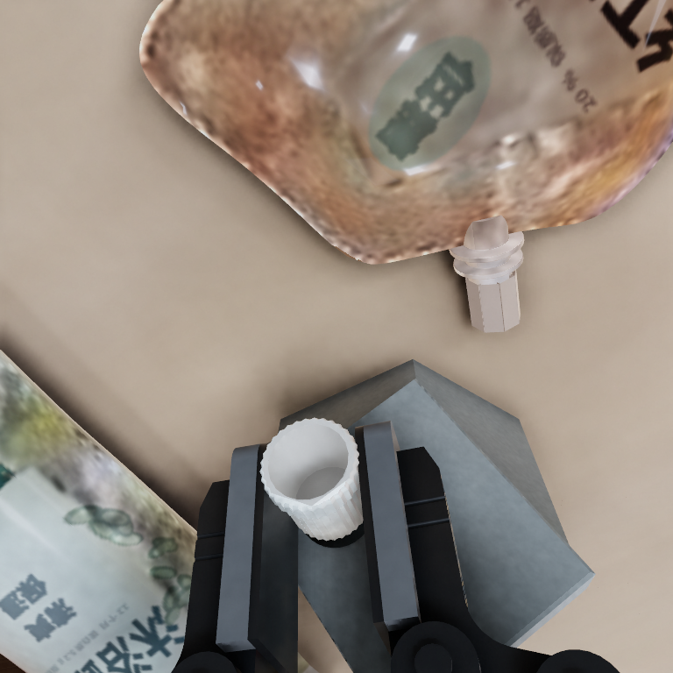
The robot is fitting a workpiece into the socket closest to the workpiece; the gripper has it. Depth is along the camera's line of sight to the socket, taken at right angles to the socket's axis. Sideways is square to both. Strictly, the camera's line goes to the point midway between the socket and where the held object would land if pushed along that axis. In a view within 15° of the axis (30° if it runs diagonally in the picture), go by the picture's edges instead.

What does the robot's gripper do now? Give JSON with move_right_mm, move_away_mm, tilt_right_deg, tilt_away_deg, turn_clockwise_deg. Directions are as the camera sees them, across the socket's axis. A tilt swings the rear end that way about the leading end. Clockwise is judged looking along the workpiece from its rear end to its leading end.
{"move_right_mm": 0.2, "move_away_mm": 4.6, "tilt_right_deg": -1, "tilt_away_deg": -7, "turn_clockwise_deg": 0}
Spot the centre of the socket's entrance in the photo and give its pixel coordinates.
[335, 507]
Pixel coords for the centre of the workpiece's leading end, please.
[331, 502]
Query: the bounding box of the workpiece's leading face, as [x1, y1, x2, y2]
[292, 464, 372, 543]
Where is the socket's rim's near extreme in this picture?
[355, 541]
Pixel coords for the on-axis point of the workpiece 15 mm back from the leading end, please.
[312, 468]
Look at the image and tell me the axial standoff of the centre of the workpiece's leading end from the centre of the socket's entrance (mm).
15.6 mm
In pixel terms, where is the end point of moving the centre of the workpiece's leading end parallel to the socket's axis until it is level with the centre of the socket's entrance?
[345, 525]
